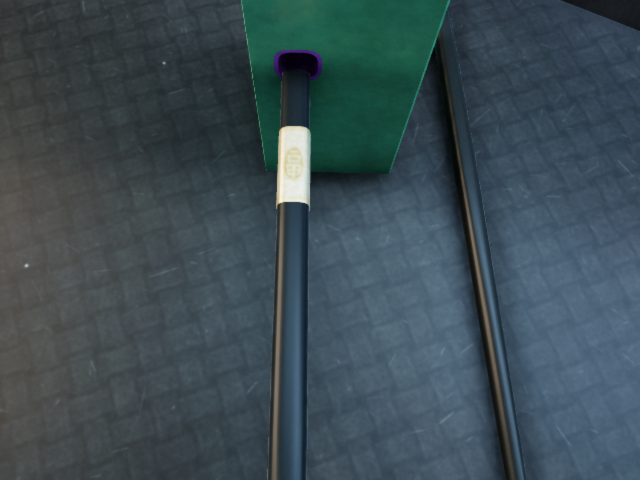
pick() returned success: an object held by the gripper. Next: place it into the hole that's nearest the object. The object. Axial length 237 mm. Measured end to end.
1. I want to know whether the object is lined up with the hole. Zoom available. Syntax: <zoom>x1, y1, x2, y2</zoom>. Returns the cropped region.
<zoom>190, 10, 360, 180</zoom>
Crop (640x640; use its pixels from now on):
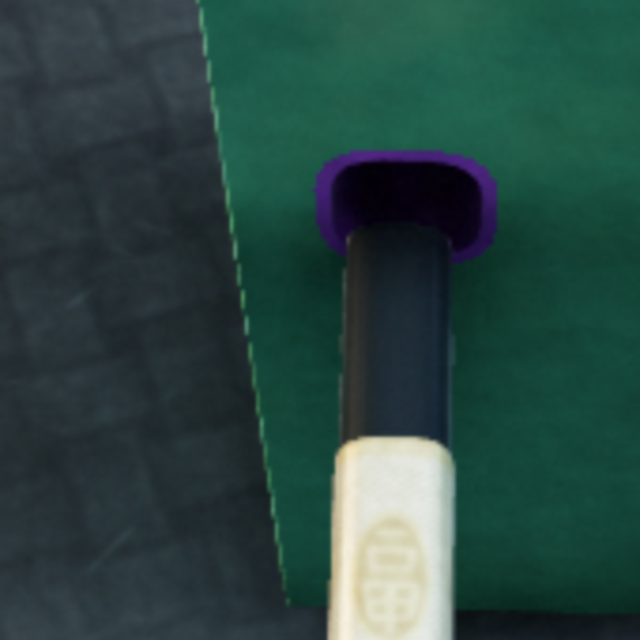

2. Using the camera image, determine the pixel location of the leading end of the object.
(399, 250)

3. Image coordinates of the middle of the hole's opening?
(406, 209)

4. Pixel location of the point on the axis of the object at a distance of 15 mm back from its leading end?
(395, 439)

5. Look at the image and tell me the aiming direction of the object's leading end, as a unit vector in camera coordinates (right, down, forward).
[0.00, -0.93, 0.37]

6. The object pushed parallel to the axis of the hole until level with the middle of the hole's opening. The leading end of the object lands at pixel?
(399, 240)

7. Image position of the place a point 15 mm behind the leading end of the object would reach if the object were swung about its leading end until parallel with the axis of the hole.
(392, 446)

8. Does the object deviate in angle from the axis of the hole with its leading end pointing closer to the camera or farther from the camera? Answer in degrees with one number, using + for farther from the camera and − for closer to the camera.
3.2

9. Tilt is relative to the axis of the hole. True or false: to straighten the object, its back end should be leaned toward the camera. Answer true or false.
false

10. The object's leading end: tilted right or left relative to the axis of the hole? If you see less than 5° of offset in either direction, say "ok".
ok

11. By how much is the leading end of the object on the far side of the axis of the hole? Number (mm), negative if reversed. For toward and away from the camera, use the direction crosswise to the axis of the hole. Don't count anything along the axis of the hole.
3.3

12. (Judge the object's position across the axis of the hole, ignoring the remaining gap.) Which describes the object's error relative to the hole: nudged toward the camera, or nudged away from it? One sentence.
It's nudged away from the camera.
